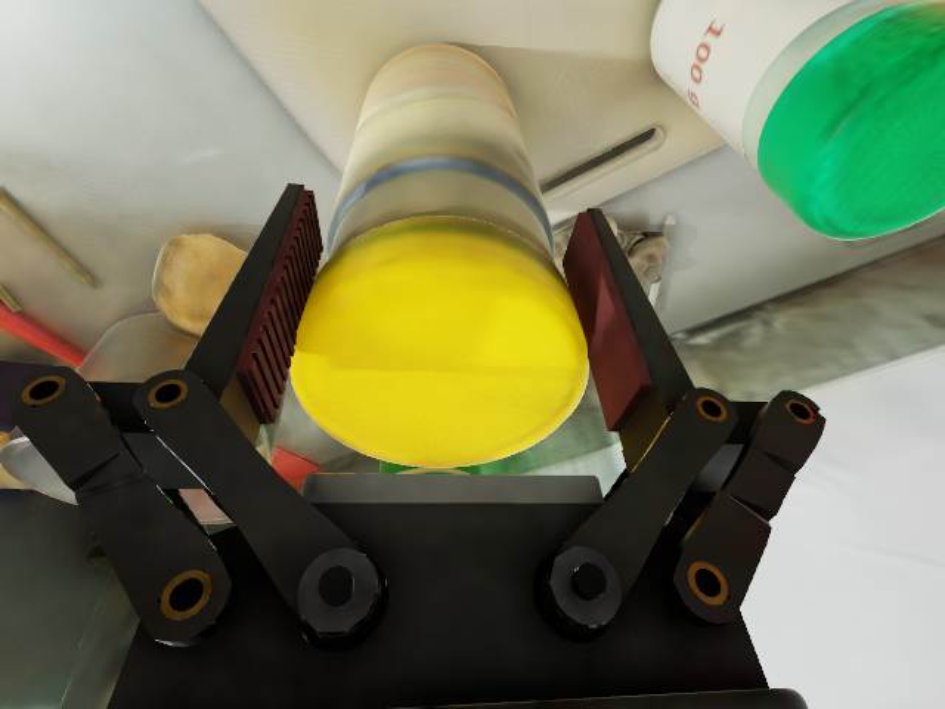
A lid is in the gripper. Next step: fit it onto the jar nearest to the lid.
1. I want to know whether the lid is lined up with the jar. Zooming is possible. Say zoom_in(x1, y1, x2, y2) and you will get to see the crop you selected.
zoom_in(230, 100, 680, 550)
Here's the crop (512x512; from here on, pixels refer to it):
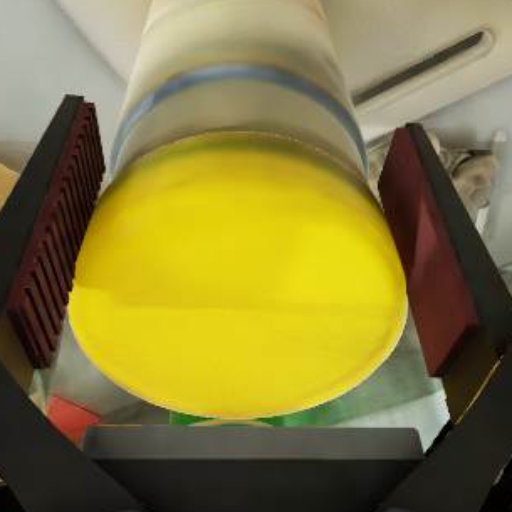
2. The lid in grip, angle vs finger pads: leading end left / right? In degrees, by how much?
0 degrees
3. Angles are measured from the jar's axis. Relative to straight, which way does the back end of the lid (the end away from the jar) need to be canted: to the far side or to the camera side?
Far side
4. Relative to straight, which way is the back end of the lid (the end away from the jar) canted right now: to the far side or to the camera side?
Camera side
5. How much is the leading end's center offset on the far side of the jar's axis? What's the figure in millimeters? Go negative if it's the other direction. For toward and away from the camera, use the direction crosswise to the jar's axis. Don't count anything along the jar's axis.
+1.2
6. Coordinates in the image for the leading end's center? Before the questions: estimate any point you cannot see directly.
[241, 268]
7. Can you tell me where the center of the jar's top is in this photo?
[242, 245]
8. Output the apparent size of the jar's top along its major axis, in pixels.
275
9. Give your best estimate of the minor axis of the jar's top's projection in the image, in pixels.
204
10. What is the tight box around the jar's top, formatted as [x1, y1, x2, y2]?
[103, 123, 377, 327]
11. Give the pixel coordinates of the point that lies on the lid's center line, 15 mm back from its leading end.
[241, 303]
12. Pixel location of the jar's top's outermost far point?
[244, 327]
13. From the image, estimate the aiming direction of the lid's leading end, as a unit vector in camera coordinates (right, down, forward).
[-0.05, -0.71, 0.70]
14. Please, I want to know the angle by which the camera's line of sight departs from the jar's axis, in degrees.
43
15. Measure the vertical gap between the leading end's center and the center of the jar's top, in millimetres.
9.0
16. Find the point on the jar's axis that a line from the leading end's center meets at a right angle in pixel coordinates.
[243, 265]
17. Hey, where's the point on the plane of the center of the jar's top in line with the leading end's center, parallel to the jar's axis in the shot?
[241, 248]
